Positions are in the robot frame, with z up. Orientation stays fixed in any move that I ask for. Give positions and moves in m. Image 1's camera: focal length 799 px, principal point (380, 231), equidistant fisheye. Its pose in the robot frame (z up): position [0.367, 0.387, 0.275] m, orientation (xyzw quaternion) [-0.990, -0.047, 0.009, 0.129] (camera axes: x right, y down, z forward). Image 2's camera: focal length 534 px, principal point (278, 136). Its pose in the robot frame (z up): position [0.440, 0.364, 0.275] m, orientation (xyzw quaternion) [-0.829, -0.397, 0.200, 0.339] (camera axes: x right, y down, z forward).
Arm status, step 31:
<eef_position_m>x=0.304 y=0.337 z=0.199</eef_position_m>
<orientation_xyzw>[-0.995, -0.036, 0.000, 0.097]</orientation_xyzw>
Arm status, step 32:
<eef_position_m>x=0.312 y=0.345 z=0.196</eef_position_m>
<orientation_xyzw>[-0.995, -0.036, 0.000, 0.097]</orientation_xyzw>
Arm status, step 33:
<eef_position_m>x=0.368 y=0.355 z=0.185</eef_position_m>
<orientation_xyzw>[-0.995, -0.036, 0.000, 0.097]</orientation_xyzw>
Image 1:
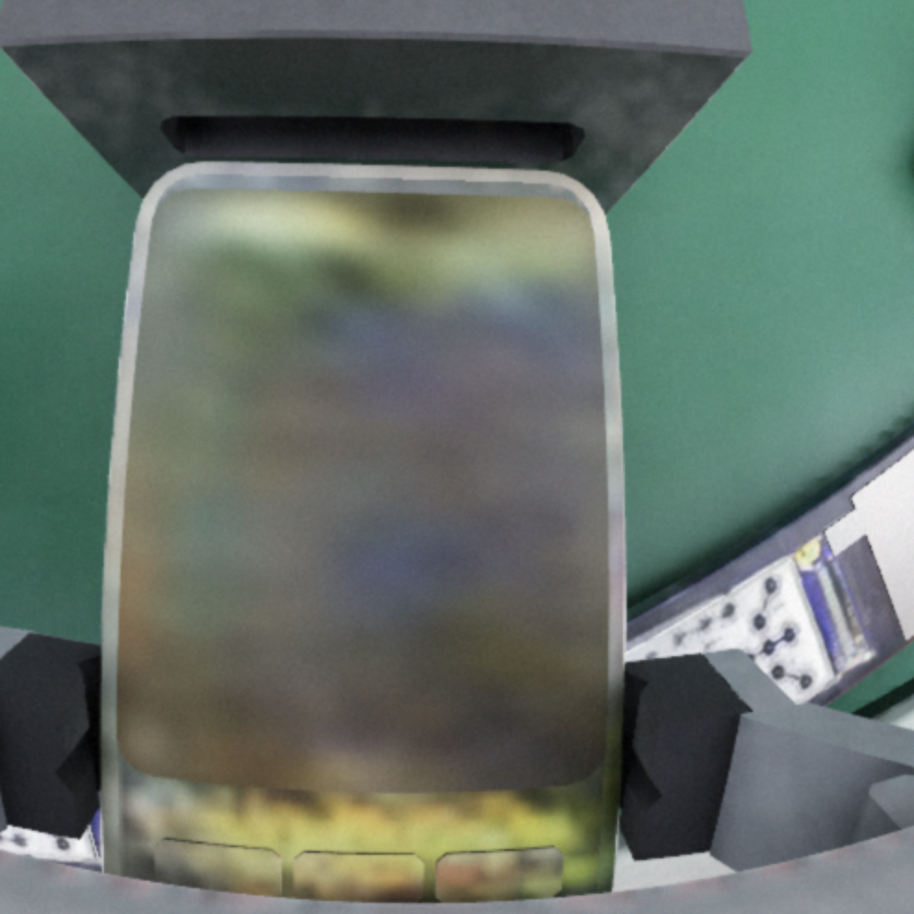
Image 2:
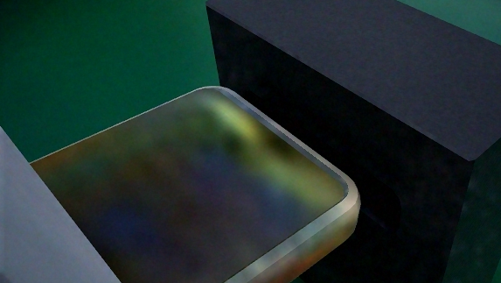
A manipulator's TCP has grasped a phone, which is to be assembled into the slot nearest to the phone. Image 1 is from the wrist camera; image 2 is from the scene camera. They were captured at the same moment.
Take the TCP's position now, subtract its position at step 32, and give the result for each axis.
x=0.056 y=0.010 z=-0.011
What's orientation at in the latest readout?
[-0.995, -0.036, 0.000, 0.097]
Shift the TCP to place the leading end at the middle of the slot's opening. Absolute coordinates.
x=0.367 y=0.364 z=0.174
